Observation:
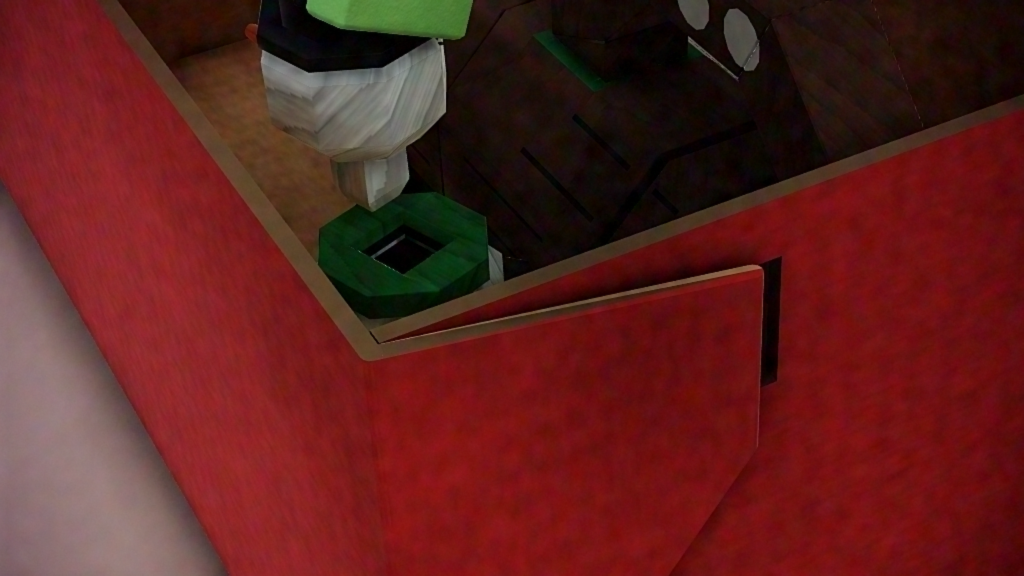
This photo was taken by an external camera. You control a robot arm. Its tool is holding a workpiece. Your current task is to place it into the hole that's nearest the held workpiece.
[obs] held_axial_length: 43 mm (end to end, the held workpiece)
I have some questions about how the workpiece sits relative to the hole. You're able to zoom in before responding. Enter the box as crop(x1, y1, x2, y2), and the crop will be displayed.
crop(170, 50, 580, 460)
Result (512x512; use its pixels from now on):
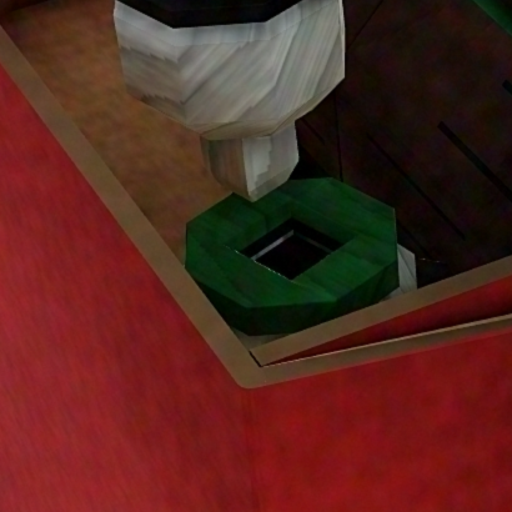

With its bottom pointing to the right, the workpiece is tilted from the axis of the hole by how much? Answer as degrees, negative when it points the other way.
1

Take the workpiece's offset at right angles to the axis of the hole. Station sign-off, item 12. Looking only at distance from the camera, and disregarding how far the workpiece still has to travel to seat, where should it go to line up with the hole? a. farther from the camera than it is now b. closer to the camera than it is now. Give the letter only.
a

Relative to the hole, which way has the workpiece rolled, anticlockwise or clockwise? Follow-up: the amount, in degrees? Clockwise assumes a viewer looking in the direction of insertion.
Clockwise, 1 degree

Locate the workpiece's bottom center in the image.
(254, 184)

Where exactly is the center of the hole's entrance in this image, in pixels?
(290, 239)

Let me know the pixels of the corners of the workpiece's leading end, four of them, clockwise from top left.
(213, 187), (255, 160), (295, 181), (253, 208)

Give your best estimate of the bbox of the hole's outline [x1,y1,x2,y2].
[228, 203, 351, 276]

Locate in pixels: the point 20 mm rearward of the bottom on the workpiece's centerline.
(234, 37)

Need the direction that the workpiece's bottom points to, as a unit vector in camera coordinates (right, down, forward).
[0.07, 0.78, 0.62]

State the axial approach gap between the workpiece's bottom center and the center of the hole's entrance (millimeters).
9.8 mm

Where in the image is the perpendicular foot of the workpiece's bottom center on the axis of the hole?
(283, 171)

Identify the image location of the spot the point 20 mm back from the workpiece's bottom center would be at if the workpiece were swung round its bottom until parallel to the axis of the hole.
(237, 36)

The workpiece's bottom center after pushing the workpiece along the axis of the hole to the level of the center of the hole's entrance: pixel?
(262, 252)

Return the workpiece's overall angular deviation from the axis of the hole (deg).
1 degree
